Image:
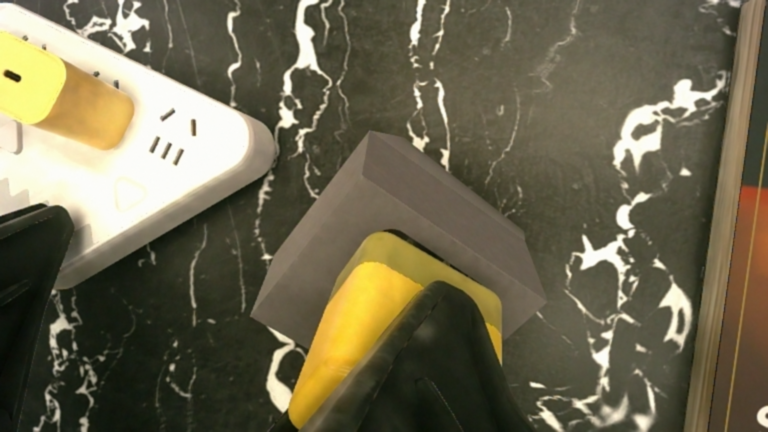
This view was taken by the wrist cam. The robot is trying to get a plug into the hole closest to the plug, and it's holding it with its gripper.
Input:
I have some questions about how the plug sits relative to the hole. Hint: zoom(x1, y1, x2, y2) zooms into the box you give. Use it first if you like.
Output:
zoom(280, 10, 600, 330)
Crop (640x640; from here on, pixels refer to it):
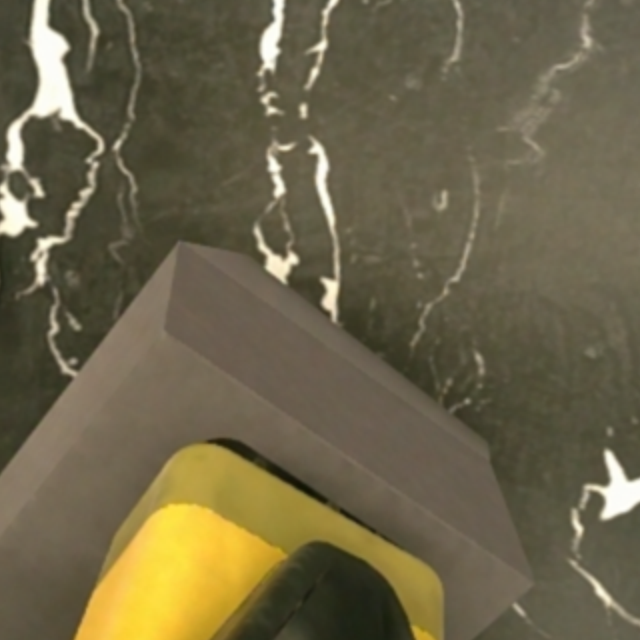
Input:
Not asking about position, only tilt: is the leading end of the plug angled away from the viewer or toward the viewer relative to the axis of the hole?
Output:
toward
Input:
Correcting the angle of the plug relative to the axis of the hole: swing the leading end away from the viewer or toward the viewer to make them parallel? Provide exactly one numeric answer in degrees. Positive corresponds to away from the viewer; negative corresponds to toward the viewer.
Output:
5
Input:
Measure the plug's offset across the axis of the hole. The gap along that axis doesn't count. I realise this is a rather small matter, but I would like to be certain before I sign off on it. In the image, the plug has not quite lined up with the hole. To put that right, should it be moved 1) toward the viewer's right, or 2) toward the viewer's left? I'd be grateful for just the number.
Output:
2
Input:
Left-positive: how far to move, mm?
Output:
3.5 mm
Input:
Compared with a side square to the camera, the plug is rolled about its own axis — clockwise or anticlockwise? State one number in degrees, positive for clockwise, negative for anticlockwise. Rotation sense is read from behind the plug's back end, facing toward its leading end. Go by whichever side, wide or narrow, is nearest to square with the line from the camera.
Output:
24
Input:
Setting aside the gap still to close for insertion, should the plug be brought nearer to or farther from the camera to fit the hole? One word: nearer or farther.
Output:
farther
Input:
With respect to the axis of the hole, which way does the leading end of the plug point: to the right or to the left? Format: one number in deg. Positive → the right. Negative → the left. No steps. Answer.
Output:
9
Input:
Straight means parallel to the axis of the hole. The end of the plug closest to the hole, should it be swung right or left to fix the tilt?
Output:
It should be swung left.
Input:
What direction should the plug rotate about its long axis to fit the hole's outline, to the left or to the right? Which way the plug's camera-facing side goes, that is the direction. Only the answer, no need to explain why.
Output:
right
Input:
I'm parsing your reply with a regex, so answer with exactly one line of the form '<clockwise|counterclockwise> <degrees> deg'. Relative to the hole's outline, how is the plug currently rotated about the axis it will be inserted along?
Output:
counterclockwise 6 deg
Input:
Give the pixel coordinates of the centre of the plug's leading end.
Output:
(290, 488)
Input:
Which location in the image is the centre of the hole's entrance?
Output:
(269, 554)
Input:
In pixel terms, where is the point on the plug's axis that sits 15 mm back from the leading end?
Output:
(277, 555)
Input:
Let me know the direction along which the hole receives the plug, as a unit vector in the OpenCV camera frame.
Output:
[0.04, -0.48, 0.88]
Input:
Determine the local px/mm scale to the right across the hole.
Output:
6.3
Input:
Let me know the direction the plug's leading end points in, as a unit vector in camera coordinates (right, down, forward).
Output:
[0.18, -0.55, 0.81]
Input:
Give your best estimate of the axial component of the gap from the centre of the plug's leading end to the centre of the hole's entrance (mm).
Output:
4.3 mm
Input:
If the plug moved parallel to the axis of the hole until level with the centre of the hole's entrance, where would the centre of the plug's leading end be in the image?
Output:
(289, 472)
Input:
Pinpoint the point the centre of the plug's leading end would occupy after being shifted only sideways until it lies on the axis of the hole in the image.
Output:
(270, 570)
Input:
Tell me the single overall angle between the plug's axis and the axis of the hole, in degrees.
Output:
10°
